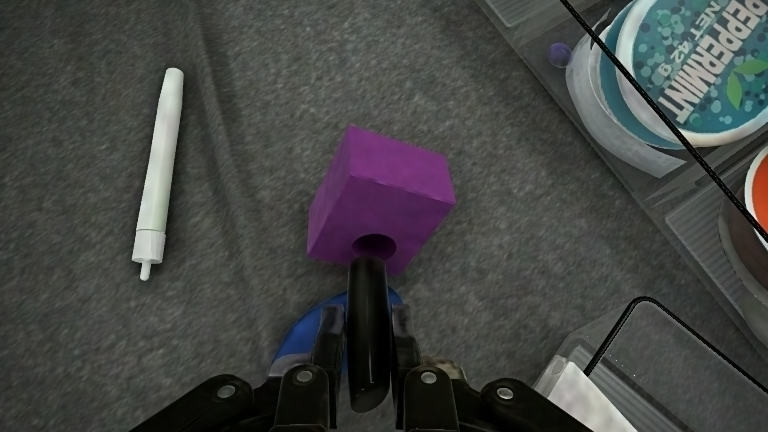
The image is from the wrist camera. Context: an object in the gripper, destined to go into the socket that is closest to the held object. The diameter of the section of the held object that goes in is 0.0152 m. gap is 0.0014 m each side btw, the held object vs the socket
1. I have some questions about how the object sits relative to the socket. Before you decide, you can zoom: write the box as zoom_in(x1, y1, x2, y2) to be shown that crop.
zoom_in(280, 200, 490, 410)
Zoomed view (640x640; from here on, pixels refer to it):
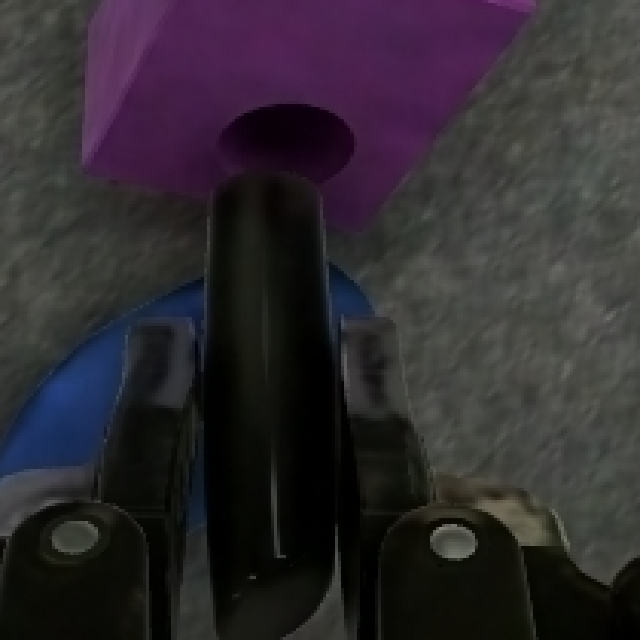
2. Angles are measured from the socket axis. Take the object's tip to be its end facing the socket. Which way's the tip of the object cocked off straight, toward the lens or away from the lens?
Toward
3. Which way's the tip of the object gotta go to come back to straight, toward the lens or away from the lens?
Away
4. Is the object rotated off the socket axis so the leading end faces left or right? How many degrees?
right, 2.0 deg
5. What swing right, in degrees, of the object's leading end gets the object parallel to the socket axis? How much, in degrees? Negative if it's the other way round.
-2.0
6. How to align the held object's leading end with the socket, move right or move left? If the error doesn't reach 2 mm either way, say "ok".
right
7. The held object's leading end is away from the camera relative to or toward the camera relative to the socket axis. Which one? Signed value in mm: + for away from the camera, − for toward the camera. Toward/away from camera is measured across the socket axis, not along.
2
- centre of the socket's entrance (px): [285, 148]
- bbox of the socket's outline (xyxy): [216, 103, 354, 190]
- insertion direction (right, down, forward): [-0.07, -0.73, 0.67]
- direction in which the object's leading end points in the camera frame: [-0.03, -0.80, 0.60]
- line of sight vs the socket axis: 51.5 deg
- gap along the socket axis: 6 mm
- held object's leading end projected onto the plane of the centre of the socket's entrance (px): [263, 160]
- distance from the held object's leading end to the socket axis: 4 mm
